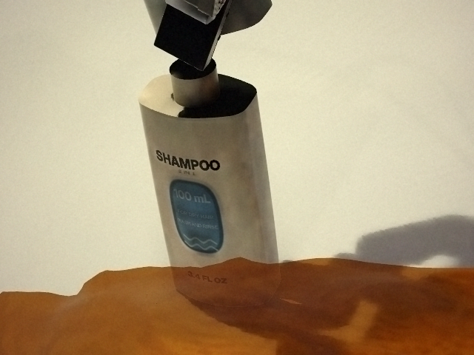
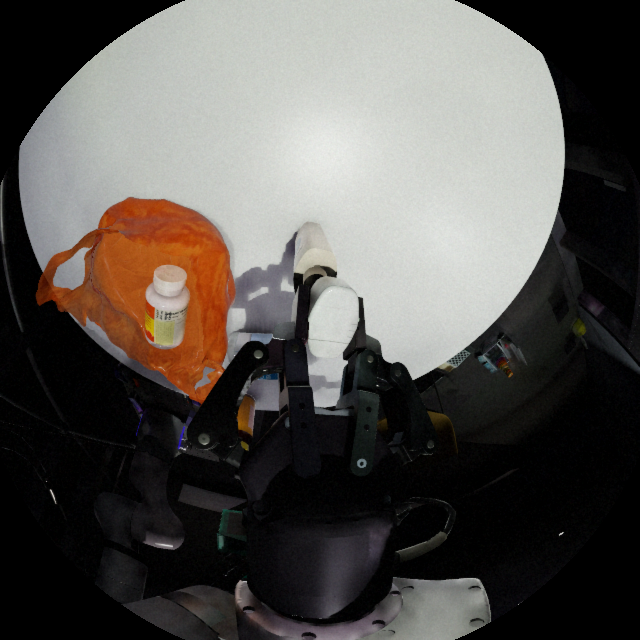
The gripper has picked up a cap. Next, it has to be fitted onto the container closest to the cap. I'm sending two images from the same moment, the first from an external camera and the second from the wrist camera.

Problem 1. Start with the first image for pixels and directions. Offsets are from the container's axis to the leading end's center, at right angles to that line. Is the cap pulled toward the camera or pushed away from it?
pushed
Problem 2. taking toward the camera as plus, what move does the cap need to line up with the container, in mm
+2.9 mm
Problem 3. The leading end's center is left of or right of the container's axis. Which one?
Right
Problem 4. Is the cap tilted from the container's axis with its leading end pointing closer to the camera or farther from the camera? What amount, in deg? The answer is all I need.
Closer, 6 degrees
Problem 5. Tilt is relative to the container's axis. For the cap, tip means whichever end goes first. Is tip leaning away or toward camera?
toward
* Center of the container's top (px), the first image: (192, 66)
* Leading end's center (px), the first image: (213, 18)
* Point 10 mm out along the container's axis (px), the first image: (188, 44)
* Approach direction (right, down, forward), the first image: [0.12, 0.80, 0.58]
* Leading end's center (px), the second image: (326, 310)
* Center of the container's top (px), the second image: (316, 285)
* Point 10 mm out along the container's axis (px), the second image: (317, 292)
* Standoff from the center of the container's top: 17.7 mm
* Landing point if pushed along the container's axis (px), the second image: (323, 297)
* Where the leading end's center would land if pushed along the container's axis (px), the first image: (219, 58)
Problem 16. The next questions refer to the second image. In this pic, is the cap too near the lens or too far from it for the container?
Too far
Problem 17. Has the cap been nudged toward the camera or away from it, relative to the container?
Away from it
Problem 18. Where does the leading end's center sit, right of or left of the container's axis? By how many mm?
Right, 3.8 mm
